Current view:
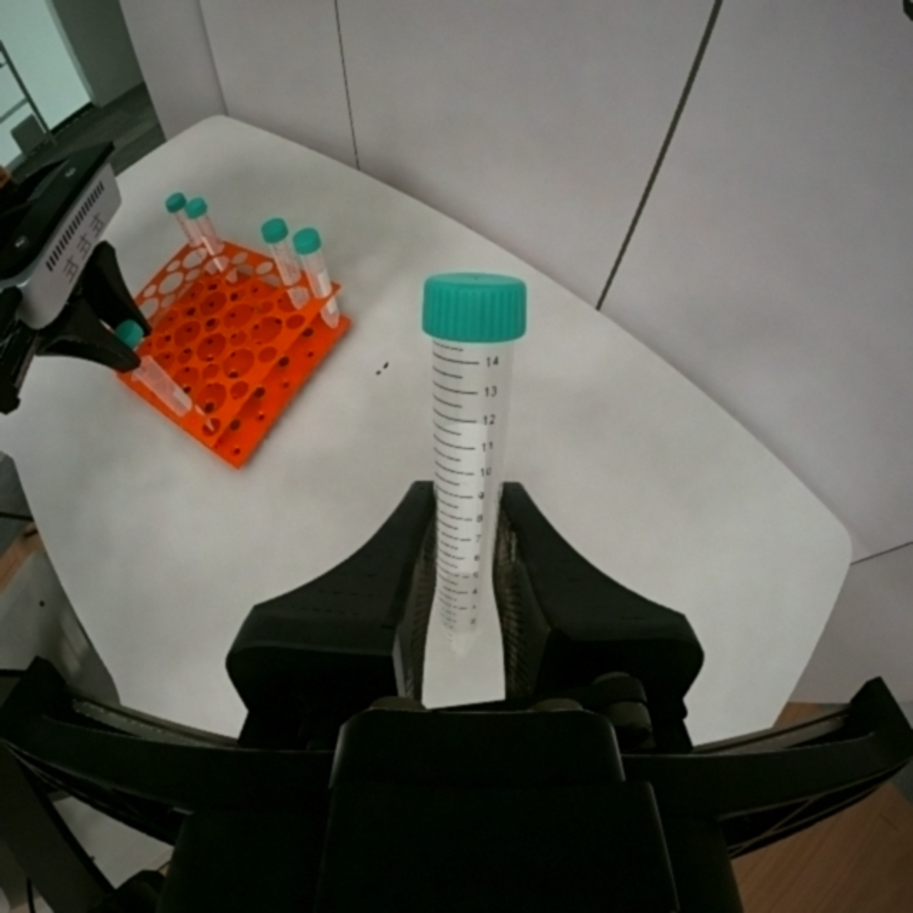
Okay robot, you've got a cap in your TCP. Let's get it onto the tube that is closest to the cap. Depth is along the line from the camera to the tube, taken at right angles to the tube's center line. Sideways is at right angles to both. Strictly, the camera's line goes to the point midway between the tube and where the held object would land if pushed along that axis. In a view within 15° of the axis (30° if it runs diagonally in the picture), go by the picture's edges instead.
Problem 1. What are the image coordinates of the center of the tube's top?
(142, 365)
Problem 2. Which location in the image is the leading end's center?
(131, 340)
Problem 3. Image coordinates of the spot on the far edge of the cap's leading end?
(125, 334)
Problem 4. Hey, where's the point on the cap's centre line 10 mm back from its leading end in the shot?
(123, 331)
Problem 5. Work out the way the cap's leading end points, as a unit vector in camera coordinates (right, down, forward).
[0.02, 0.37, 0.93]
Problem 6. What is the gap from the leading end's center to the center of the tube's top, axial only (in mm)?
21.4
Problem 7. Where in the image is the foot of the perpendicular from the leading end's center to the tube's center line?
(126, 348)
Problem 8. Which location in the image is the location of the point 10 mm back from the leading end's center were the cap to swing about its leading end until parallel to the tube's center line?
(123, 332)
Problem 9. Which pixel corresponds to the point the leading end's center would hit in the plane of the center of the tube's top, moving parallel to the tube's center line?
(146, 357)
